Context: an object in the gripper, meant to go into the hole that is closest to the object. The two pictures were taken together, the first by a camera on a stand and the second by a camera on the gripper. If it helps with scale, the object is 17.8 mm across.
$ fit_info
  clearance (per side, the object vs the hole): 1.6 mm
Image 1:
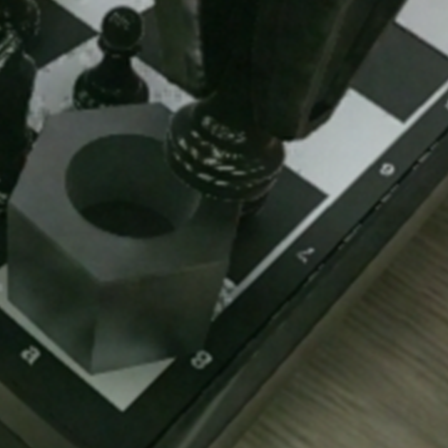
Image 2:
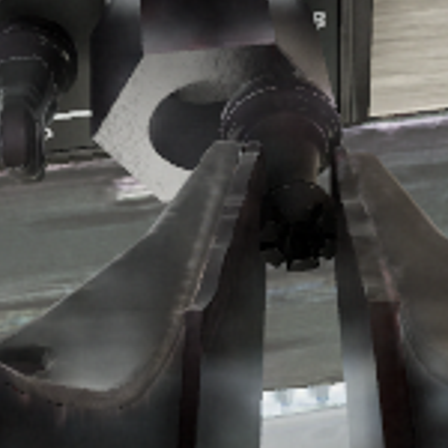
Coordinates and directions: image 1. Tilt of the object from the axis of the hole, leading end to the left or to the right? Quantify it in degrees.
left, 4.6°

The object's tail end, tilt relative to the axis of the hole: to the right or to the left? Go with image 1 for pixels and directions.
right

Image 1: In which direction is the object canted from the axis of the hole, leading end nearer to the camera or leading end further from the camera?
nearer

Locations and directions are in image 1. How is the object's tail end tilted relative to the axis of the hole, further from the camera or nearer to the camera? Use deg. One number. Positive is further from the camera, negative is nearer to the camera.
9.7

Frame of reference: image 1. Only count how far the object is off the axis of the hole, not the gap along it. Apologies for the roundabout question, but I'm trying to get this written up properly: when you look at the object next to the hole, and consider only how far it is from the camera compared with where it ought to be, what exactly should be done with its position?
Move it closer to the camera
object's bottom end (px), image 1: (218, 163)
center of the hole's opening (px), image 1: (133, 183)
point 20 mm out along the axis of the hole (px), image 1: (151, 85)
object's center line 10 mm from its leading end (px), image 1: (239, 109)
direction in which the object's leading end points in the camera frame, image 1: [-0.40, 0.75, 0.53]
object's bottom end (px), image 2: (278, 120)
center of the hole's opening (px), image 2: (214, 127)
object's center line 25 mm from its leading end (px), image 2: (298, 230)
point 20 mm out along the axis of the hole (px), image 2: (226, 226)
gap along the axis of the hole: 6.9 mm
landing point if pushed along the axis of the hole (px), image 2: (273, 88)
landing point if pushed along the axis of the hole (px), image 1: (210, 194)

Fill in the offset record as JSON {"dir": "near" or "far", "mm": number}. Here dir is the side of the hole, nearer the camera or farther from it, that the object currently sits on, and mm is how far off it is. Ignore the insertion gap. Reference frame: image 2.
{"dir": "near", "mm": 6.7}

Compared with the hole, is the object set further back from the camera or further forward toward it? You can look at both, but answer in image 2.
Further forward
